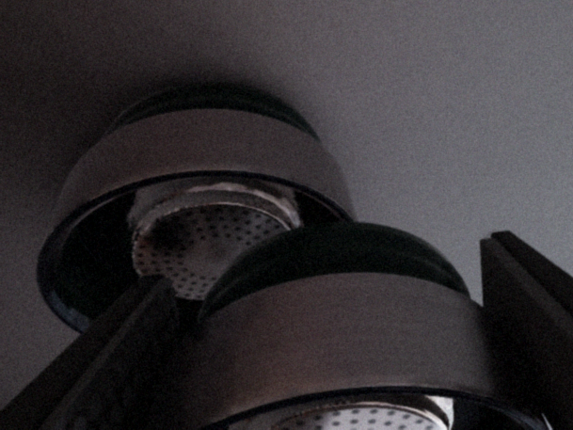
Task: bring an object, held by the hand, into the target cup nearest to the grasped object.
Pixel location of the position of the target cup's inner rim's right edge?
(358, 262)
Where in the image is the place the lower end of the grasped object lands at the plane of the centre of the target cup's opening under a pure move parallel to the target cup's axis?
(330, 283)
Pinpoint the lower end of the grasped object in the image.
(337, 320)
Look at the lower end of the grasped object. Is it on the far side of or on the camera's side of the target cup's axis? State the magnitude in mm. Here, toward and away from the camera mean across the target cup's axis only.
Far side, 7.1 mm
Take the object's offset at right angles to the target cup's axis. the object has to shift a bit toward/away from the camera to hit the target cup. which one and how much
toward, 7.1 mm
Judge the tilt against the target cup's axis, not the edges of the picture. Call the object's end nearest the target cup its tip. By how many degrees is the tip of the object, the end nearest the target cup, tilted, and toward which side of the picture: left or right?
7° to the right
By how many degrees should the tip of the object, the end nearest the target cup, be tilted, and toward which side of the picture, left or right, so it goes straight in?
7° to the left
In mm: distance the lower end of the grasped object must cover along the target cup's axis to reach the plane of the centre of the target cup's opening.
9.8 mm
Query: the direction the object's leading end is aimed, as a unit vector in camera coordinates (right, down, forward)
[-0.11, -0.53, 0.84]
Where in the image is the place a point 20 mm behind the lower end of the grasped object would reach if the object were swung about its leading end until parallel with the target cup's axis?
(355, 412)
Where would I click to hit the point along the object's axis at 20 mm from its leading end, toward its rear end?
(343, 406)
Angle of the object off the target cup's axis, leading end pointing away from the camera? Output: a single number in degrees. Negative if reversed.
10
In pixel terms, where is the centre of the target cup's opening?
(217, 283)
